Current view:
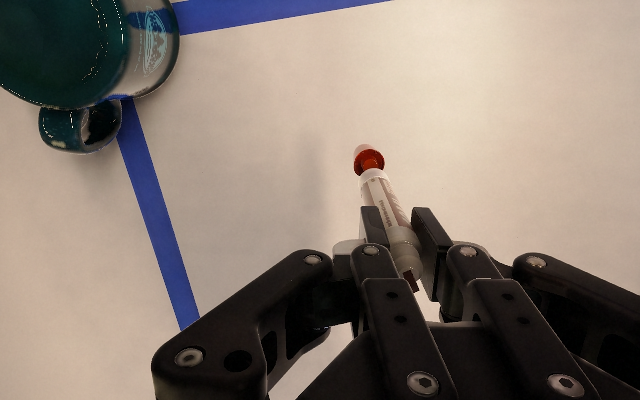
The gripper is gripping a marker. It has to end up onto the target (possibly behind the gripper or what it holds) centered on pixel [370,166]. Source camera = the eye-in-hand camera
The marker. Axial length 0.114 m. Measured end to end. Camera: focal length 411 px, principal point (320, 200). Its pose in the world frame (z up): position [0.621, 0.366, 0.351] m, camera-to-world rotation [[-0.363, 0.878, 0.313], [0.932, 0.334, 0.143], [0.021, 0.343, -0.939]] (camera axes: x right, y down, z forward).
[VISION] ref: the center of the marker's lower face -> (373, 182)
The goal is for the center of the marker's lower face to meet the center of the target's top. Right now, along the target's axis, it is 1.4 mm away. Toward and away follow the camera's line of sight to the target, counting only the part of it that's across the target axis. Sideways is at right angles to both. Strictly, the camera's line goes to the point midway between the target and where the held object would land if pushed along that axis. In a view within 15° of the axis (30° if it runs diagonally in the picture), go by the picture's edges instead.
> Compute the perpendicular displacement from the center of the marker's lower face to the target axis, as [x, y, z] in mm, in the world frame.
[-7.9, -5.0, 0.0]
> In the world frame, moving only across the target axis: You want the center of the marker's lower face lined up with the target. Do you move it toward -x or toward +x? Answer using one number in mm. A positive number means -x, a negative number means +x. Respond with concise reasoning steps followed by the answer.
Move to the right ≈ 2.6 mm, along [-0.75, 0.66, 0.00]
Move away from the viewer ≈ -9.0 mm, along [0.66, 0.75, 0.00]
x: 2.6 × -0.75 + -9.0 × 0.66 = -7.9 mm
=> 7.9
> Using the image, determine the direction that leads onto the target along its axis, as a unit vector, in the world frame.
[0.00, 0.00, -1.00]
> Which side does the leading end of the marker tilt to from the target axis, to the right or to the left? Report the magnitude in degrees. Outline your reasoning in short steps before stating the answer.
Leading end at (373, 182)
50 mm back along its center line: (385, 215)
If it were straight, that would be at (388, 214)
The difference has a component of 2.8 px to the left
At about 2.15 px/mm, that's 2.8 / 2.15 = 1.3 mm
Its rear end leans asin(1.3 / 50) = 1° that way, so its leading end points to the right
=> 1° right
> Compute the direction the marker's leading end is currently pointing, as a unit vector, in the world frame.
[-0.02, 0.02, -1.00]
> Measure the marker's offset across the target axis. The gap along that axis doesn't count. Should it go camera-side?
Yes.
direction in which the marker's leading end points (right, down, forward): [0.00, -0.35, 0.94]
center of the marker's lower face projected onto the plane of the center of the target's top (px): (373, 181)
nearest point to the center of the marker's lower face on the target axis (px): (371, 167)
